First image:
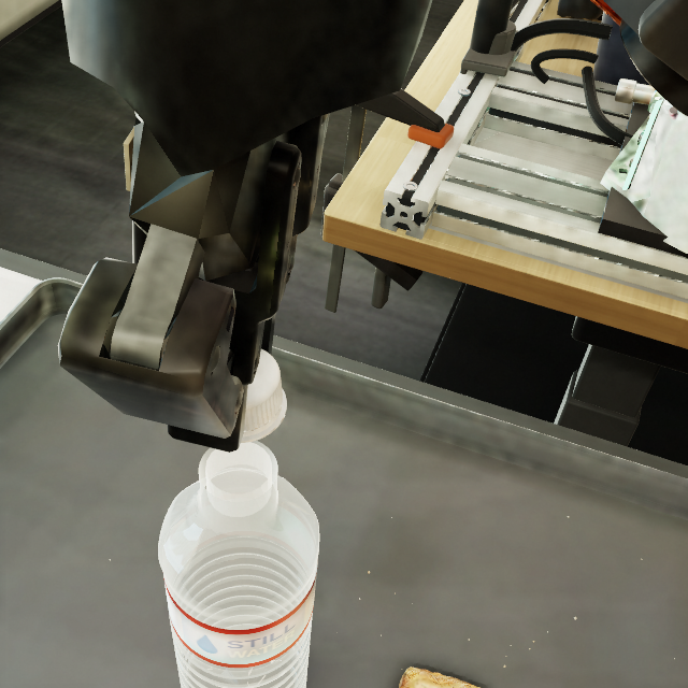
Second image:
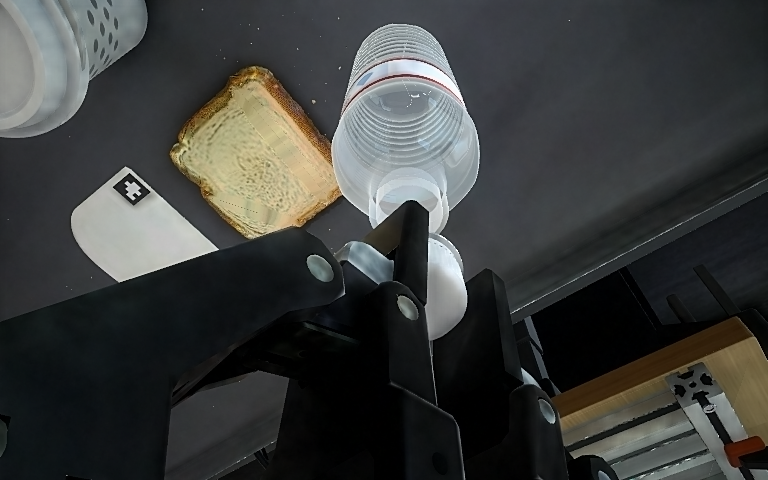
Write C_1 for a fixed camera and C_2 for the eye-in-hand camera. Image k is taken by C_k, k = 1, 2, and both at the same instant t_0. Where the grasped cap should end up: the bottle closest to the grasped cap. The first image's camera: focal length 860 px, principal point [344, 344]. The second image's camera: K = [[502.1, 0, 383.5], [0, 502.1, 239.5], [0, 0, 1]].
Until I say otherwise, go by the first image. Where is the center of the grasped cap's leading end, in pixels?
[243, 408]

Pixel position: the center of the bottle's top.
[239, 466]

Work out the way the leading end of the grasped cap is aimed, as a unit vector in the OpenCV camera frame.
[0.02, 0.67, 0.74]

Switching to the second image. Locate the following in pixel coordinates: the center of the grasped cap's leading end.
[414, 272]

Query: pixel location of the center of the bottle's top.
[409, 215]

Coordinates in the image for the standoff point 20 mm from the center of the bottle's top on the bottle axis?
[412, 249]

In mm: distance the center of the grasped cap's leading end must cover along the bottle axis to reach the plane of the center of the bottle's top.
28.2 mm

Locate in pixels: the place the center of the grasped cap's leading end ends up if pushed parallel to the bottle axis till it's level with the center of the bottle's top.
[410, 221]

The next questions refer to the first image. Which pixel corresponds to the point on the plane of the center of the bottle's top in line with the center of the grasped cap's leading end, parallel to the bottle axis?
[244, 462]

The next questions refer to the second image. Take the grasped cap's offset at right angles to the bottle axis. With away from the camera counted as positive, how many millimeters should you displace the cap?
-2.2 mm

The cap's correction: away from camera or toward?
Toward the camera.

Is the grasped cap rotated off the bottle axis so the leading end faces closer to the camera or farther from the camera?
Farther

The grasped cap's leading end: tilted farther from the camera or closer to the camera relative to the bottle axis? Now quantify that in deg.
Farther, 6°

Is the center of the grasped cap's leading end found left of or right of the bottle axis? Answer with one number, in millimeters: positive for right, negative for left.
0.2

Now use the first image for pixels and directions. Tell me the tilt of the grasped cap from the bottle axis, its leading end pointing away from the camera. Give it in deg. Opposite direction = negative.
2

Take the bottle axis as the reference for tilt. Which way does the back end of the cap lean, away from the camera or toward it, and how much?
Toward the camera, 2 degrees.
